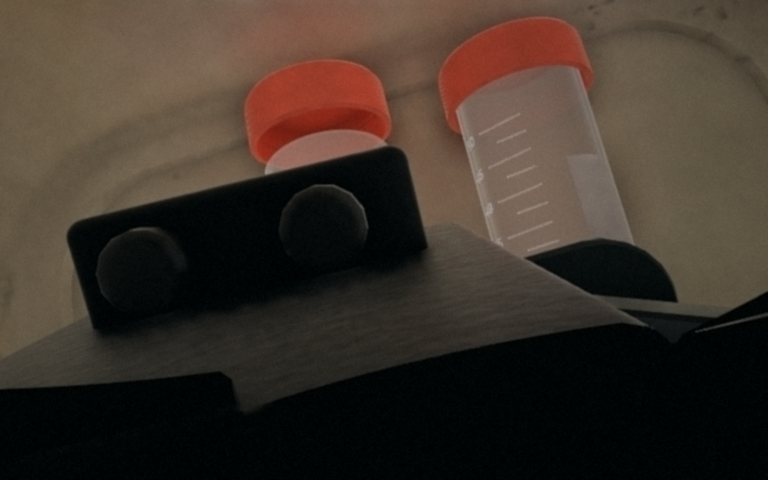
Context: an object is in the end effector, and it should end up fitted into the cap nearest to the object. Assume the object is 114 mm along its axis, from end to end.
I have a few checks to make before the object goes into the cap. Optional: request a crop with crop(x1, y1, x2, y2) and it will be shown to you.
crop(190, 10, 470, 290)
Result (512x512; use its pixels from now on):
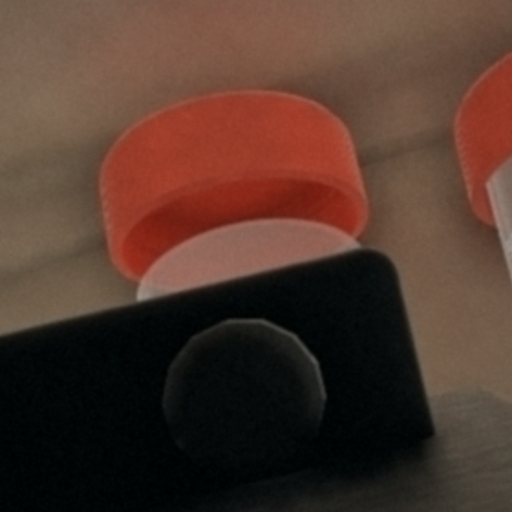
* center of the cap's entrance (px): (241,238)
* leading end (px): (254,286)
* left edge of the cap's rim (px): (122,261)
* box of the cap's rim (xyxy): [122, 177, 358, 289]
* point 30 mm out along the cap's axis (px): (284,450)
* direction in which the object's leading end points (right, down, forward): [-0.21, -0.90, 0.38]
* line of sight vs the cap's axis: 65°
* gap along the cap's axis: 9 mm
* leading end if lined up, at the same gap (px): (253,297)
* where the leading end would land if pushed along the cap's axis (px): (241,225)

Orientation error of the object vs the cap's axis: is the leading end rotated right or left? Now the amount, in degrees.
0°

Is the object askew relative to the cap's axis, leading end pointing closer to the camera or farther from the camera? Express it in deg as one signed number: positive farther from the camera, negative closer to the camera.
7

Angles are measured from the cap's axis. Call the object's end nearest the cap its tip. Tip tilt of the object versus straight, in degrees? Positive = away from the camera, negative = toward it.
+7°

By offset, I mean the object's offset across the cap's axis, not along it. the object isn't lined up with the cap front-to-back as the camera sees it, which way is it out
forward, toward the camera

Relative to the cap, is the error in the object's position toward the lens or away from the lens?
Toward the lens
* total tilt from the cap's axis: 7°
